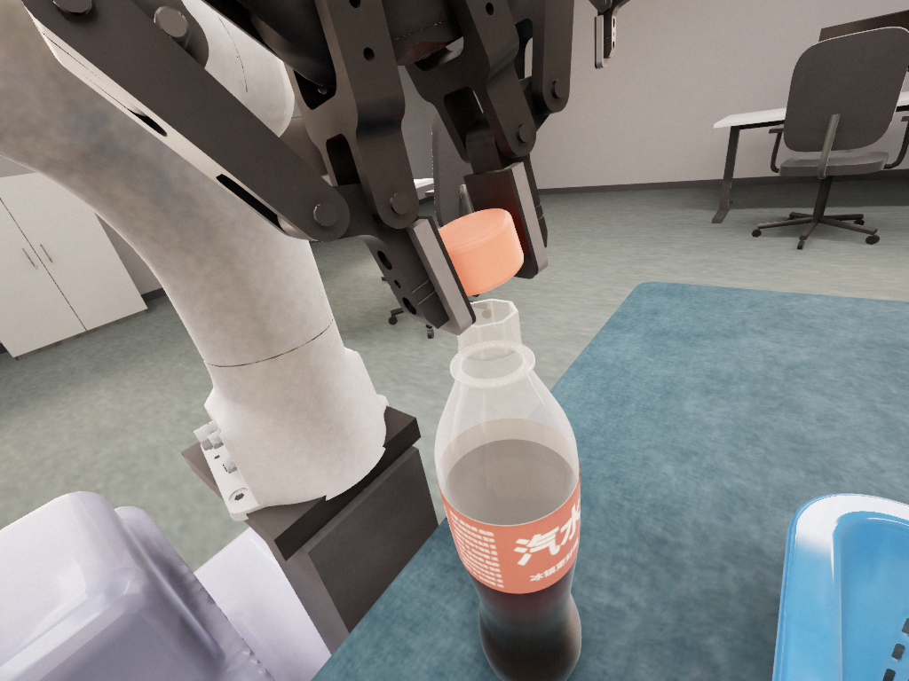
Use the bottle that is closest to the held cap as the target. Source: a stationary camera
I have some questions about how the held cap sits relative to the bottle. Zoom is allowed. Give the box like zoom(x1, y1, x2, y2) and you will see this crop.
zoom(390, 200, 590, 400)
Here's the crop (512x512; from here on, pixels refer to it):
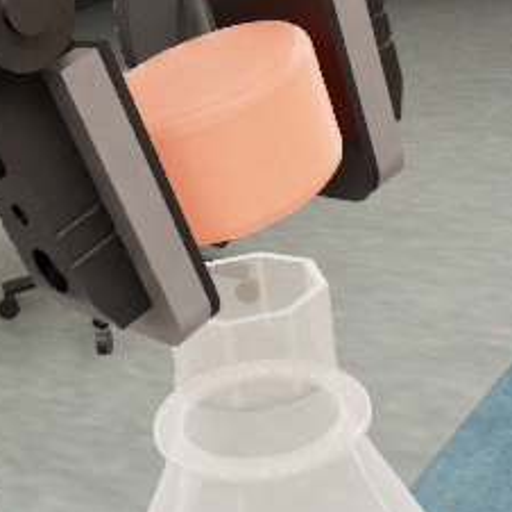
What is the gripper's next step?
Swing the held cap's tail end 13 deg to the right and 6 deg away from the viewer, pivoting on its bottom. Shift the held cap 4 mm away from the viewer. Then guide it straight on.
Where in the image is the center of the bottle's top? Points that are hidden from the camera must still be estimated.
(243,286)
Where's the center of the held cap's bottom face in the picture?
(237,188)
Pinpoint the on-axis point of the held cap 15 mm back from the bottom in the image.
(196,84)
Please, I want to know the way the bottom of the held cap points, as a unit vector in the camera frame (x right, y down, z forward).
[0.37, 0.77, 0.51]
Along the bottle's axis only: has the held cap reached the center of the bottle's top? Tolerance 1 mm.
no
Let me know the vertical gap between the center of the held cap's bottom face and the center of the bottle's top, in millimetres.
16 mm
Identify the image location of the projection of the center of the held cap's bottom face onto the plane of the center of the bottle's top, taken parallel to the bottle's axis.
(251,296)
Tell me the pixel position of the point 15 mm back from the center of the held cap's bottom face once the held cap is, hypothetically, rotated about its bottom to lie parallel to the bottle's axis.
(222,73)
